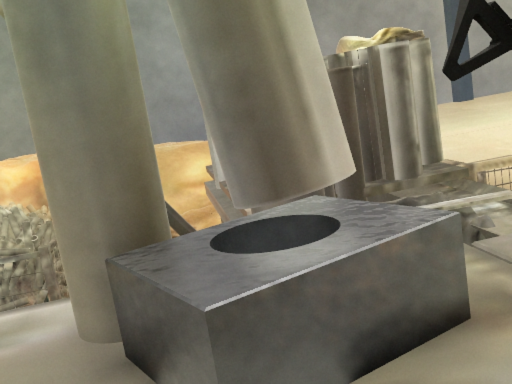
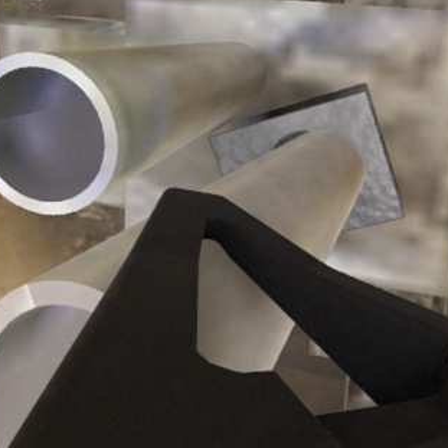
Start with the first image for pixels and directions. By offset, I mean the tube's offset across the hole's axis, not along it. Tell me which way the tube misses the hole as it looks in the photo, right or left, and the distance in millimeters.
Right, 9.4 millimeters
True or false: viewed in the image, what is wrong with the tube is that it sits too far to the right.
True
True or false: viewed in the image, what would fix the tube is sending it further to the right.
False
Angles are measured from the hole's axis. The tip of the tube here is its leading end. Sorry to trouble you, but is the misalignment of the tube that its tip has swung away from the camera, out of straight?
No
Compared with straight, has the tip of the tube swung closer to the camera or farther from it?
closer
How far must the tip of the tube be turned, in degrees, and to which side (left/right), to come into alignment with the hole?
8 degrees, left
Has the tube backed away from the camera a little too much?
Yes
